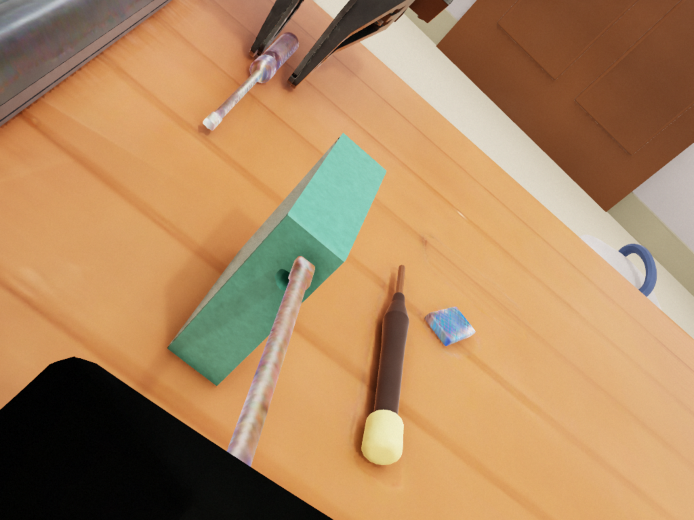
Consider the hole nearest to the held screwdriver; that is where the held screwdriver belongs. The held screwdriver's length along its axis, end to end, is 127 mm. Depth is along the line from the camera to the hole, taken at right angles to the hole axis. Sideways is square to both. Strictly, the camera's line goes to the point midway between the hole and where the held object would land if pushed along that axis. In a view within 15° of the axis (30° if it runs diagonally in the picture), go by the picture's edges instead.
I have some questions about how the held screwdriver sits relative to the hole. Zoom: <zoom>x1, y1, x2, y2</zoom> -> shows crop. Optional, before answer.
<zoom>230, 190, 380, 340</zoom>
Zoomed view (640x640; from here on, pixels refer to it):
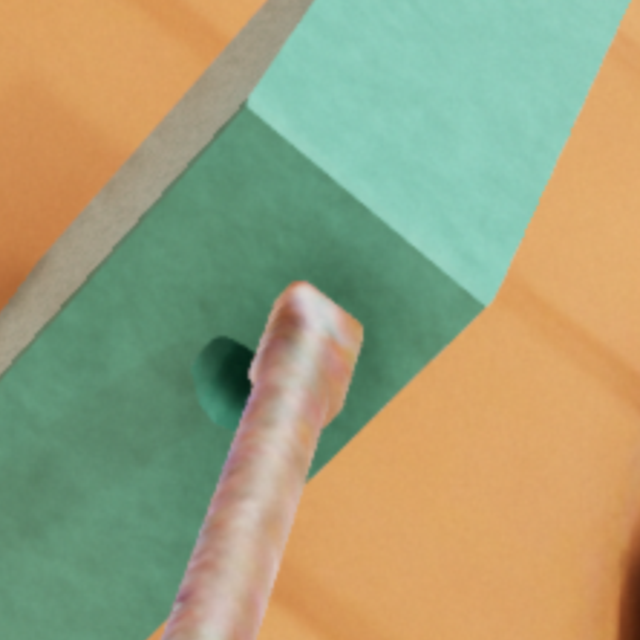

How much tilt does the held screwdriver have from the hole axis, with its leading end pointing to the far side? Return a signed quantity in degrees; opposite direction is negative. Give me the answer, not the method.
8

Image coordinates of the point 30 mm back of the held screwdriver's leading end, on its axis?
(229, 586)

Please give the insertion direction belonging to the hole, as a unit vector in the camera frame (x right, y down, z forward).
[0.22, -0.49, 0.84]

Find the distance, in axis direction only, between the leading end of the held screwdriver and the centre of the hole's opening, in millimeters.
3.7 mm

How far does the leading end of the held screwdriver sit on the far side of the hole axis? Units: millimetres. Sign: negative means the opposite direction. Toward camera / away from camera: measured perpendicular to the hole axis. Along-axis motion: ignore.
-10.2

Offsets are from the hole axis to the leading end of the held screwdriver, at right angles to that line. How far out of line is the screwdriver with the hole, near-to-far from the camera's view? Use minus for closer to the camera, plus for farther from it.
-10.2 mm

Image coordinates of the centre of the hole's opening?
(242, 392)

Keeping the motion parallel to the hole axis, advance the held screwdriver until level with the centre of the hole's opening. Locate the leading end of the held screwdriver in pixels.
(338, 282)

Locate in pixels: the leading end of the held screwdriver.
(320, 314)

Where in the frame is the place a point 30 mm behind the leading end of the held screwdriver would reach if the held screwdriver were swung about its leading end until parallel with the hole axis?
(147, 628)
